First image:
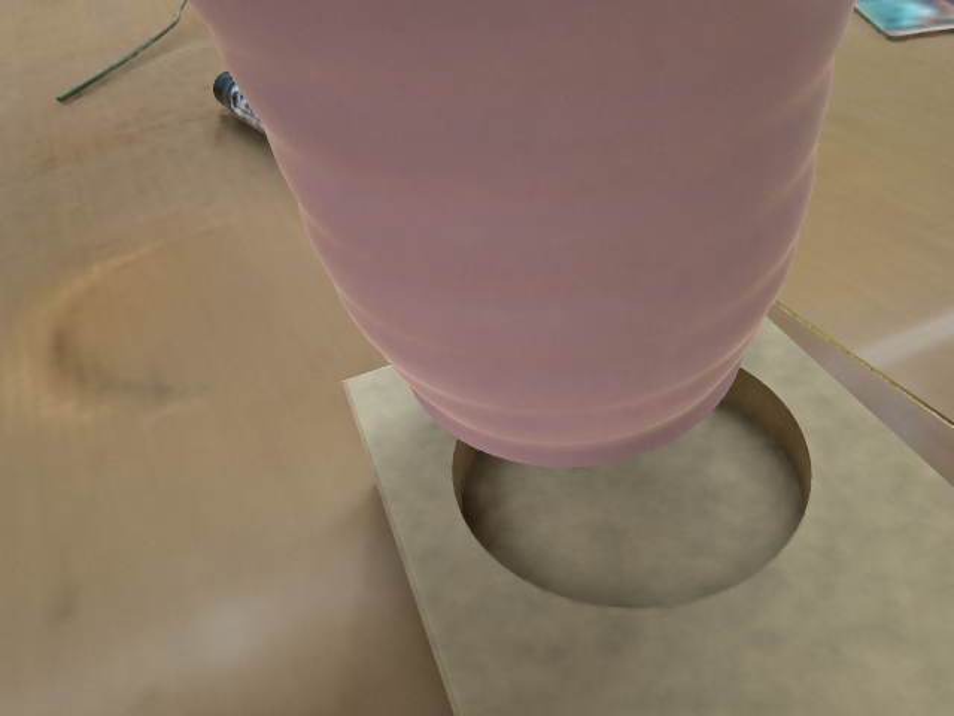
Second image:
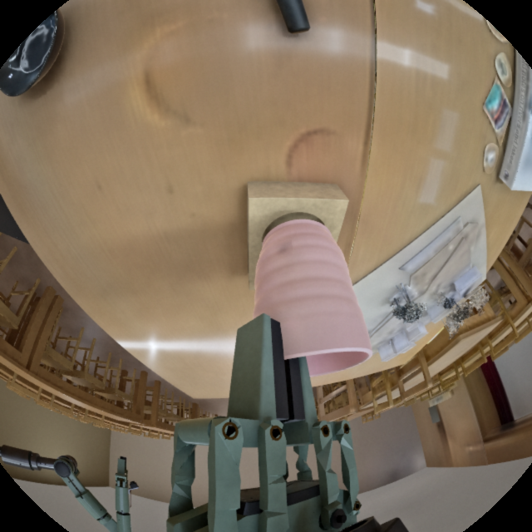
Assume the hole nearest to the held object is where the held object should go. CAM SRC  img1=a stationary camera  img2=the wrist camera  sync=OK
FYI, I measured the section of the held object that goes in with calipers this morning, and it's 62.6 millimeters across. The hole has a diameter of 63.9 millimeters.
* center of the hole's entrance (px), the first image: [624, 451]
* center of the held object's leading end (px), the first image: [568, 329]
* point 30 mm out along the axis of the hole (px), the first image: [620, 325]
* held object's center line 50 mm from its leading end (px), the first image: [551, 70]
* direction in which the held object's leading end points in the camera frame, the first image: [0.13, 0.65, 0.75]
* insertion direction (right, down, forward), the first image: [0.14, 0.75, 0.65]
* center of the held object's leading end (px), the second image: [297, 244]
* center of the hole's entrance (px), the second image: [295, 240]
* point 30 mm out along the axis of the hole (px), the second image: [301, 262]
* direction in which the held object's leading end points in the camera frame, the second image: [-0.05, -0.80, 0.60]
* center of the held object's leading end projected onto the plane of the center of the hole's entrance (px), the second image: [292, 229]
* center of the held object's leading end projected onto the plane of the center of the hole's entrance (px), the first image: [575, 413]

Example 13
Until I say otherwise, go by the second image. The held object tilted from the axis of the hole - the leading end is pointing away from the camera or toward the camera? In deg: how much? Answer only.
toward, 7 degrees

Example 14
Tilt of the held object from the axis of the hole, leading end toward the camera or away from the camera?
toward

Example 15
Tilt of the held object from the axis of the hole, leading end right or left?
right

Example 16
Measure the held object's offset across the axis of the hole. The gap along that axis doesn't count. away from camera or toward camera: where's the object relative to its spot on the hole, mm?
toward camera, 14 mm

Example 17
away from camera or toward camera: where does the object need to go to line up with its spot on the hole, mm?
away from camera, 14 mm

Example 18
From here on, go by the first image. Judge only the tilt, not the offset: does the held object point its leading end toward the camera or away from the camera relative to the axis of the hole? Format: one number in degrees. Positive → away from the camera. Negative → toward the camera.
8

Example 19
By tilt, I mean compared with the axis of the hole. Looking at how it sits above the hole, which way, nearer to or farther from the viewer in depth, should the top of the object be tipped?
Away from the viewer
